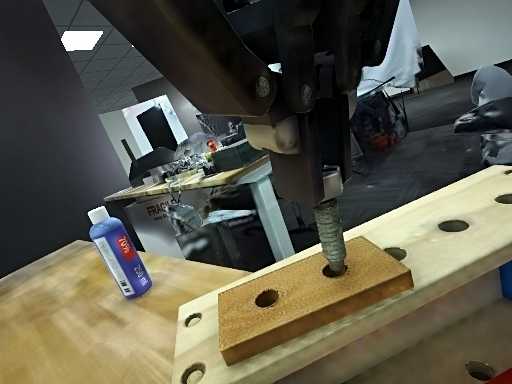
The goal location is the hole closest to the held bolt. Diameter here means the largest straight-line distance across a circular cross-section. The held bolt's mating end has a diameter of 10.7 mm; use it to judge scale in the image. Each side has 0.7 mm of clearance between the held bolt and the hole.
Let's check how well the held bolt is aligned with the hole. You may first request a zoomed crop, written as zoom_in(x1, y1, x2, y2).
zoom_in(270, 160, 400, 290)
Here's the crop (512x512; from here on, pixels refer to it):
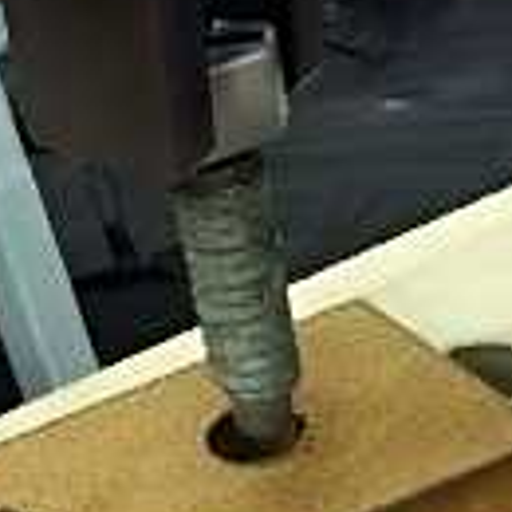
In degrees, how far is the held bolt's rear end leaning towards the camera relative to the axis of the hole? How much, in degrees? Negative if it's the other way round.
5
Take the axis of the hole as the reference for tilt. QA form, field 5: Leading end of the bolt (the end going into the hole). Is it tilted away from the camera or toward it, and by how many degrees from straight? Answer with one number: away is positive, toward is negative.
5°
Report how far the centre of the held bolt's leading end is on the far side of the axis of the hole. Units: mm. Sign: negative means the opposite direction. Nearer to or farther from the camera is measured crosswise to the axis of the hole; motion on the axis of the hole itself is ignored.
-0.8
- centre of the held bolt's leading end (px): (265, 421)
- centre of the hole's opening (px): (253, 431)
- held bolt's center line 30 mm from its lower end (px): (224, 214)
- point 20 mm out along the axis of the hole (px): (211, 294)
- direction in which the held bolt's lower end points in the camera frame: [0.27, 0.90, 0.35]
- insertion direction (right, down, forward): [0.33, 0.91, 0.25]
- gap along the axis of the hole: 1.5 mm
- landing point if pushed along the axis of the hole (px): (268, 431)
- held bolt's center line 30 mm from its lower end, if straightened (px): (200, 209)
